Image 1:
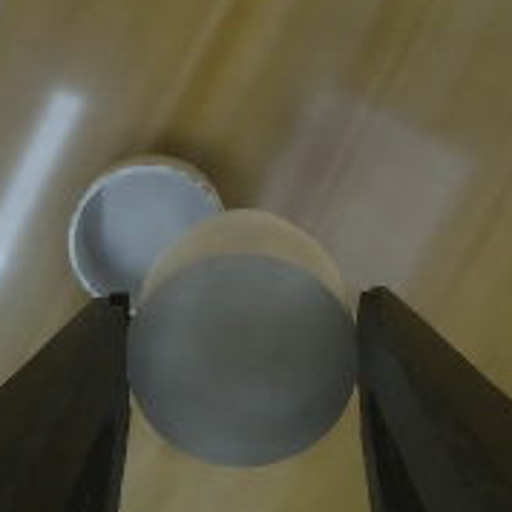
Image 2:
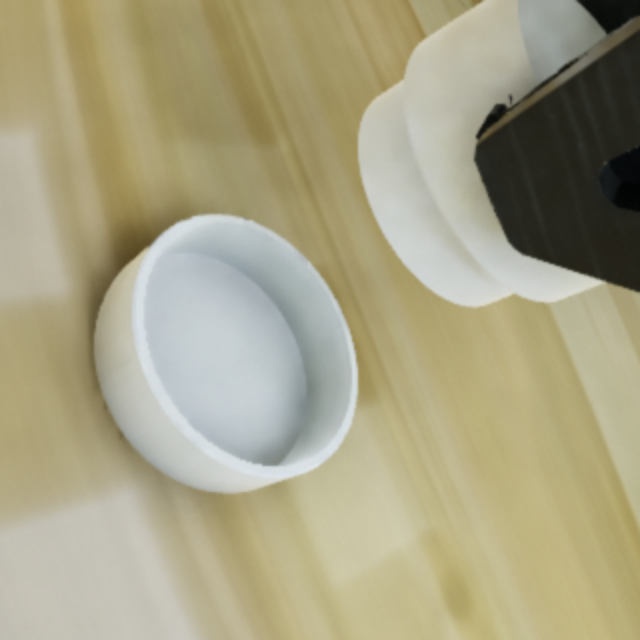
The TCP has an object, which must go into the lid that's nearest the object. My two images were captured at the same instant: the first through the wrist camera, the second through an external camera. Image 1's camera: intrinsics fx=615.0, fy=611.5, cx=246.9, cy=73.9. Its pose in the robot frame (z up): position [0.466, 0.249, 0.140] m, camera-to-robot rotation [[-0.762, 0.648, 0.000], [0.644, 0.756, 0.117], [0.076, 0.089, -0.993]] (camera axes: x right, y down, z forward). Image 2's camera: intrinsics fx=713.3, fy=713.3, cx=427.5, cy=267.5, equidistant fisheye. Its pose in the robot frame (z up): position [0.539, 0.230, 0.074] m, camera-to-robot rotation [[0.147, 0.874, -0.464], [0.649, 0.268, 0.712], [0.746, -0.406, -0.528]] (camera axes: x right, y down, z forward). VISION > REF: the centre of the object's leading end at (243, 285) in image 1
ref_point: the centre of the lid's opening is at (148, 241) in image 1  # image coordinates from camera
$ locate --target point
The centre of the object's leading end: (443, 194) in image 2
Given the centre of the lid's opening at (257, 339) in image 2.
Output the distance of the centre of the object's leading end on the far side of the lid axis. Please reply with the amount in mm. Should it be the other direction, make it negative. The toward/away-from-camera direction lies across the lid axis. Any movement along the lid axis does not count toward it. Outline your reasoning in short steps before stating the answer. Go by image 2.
Image 2: leading end at (443, 194), lid at (257, 339)
Image 1: leading end at (243, 285), lid at (148, 241)
Let g be the gap along the axis, d the offset away from image 2's camera, and s the offset downward in image 2
s ≈ -3.5 mm
In image 2 it looks 28.1 mm out along the axis: 0.69 g + 0.73 d + 0.02 s = 28.1
In image 1 it looks 18.5 mm across the axis (right is positive): 1.0 d + 0.01 s = 18.5
Solving: g = 21.2 mm, d = 18.5 mm
=> 18.5

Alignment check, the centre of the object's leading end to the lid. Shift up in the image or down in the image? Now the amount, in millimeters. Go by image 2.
Down, 3.5 mm

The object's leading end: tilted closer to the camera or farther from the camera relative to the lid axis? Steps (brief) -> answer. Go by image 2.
Leading end at (443, 194)
10 mm back along its center line: (508, 161)
If it were straight, that would be at (508, 155)
The difference has a component of 2.1 px closer to the camera
At about 3.2 px/mm, that's 2.1 / 3.2 = 0.7 mm
Its rear end leans asin(0.7 / 10) = 4° that way, so its leading end points farther from the camera
=> Farther

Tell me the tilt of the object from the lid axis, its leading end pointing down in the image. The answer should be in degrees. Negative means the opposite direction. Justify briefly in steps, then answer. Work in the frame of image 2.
Leading end at (443, 194)
10 mm back along its center line: (508, 161)
If it were straight, that would be at (508, 155)
The difference has a component of 4.8 px down in the image
At about 8.61 px/mm, that's 4.8 / 8.61 = 0.6 mm
Its rear end leans asin(0.6 / 10) = 3° that way, so its leading end points up in the image
=> -3

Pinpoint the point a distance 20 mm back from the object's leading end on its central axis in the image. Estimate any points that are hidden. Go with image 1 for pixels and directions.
(242, 348)

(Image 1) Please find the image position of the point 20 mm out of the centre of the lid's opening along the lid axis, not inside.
(138, 281)

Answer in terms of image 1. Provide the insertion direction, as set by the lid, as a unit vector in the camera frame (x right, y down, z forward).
[-0.08, -0.09, 0.99]

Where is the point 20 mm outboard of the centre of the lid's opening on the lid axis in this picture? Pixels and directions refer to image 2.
(375, 271)

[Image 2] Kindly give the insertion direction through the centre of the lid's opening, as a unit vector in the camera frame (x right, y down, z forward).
[-0.75, 0.41, 0.53]

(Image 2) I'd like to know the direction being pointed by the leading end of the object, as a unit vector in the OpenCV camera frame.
[-0.74, 0.34, 0.58]

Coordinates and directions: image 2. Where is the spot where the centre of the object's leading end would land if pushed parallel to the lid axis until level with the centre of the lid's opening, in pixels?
(326, 265)

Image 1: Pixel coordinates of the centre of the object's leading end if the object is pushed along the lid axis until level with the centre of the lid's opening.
(236, 242)

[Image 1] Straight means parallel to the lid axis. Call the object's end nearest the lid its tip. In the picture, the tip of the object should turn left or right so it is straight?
left

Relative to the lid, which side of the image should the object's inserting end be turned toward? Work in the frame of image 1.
Left
